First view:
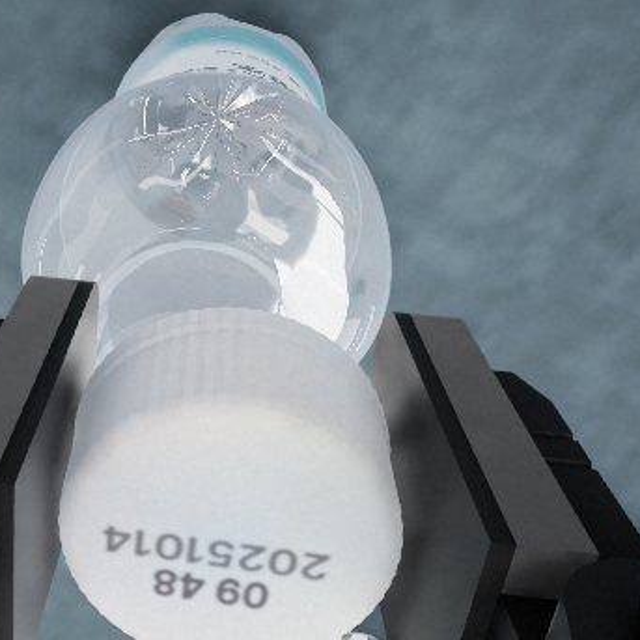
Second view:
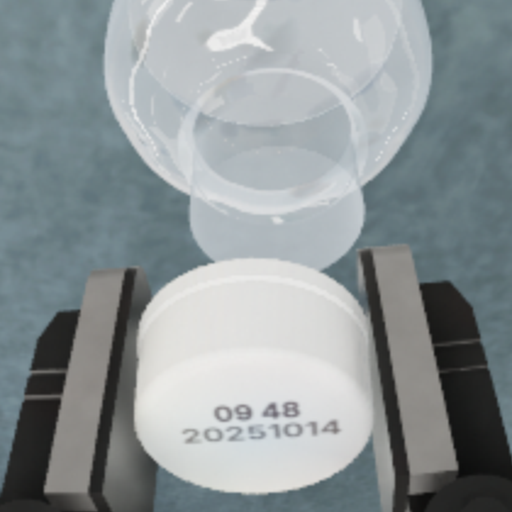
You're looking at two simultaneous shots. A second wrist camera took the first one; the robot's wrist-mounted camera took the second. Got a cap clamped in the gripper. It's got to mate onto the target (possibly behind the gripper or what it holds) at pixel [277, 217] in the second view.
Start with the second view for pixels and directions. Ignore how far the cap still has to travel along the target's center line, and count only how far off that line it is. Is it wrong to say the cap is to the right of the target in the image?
Yes
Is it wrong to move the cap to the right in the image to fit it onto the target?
No
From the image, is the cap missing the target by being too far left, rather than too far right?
Yes
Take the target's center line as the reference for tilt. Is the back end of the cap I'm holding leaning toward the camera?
Yes.
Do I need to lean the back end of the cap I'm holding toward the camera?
No.
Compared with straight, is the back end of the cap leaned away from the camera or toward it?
Toward the camera
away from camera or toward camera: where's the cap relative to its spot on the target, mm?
away from camera, 6.7 mm
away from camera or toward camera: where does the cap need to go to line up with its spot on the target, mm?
toward camera, 6.7 mm
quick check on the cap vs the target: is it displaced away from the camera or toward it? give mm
away from the camera, 6.7 mm
